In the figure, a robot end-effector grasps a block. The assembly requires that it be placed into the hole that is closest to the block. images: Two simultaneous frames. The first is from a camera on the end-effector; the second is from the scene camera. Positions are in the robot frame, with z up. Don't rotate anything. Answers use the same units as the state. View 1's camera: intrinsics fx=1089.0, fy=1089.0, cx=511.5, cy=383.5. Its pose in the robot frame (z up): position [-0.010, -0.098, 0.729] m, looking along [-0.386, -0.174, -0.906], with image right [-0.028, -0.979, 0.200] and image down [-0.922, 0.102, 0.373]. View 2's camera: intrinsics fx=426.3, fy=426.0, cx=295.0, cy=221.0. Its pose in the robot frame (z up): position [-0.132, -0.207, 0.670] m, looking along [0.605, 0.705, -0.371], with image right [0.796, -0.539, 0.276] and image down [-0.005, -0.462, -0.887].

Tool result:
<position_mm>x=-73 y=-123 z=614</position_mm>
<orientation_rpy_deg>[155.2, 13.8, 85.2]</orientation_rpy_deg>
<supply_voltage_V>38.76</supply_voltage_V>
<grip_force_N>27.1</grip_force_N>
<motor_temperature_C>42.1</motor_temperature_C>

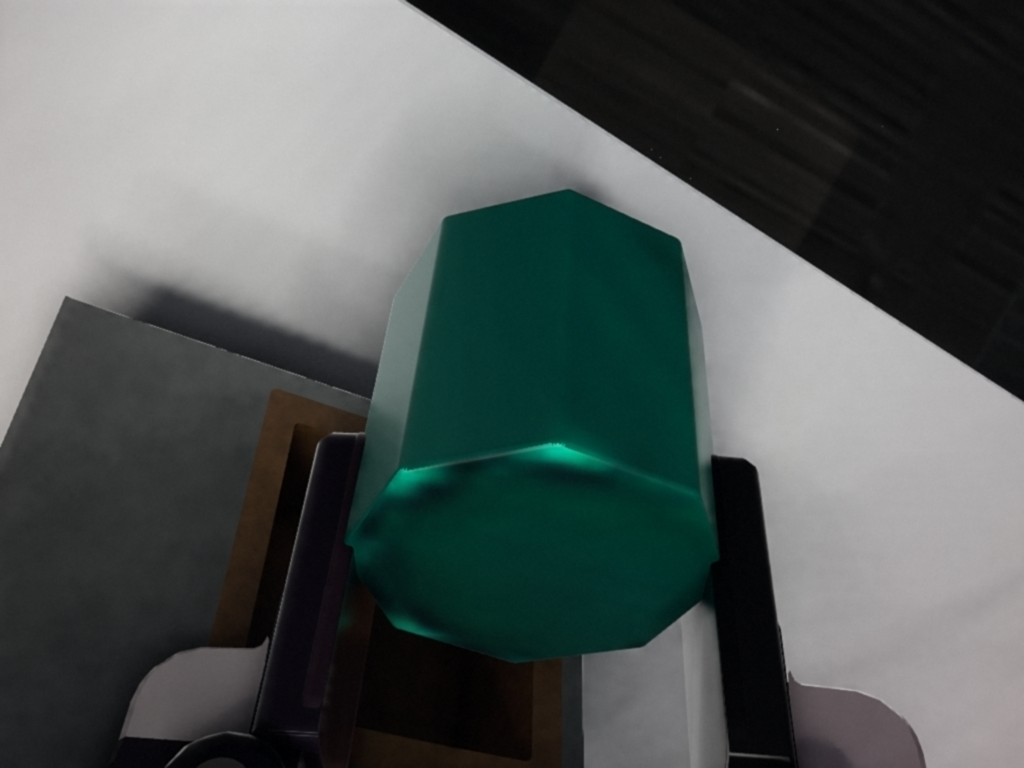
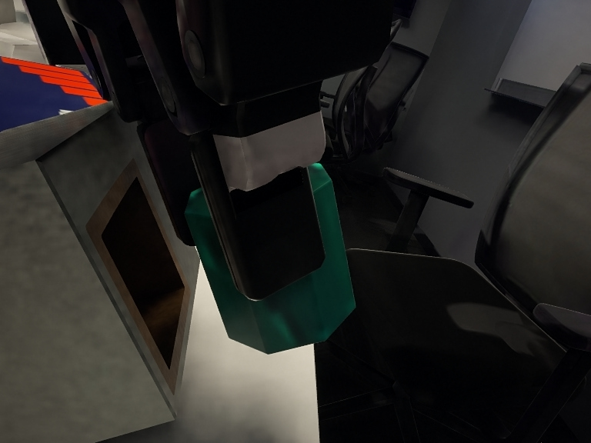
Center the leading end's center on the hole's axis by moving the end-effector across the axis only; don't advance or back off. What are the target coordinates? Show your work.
Now at x=-73 y=-123 z=614
Move by x=-1 y=3 z=3
x: -73 - 1 = -74
y: -123 + 3 = -120
z: 614 + 3 = 617
Answer: x=-74 y=-120 z=617
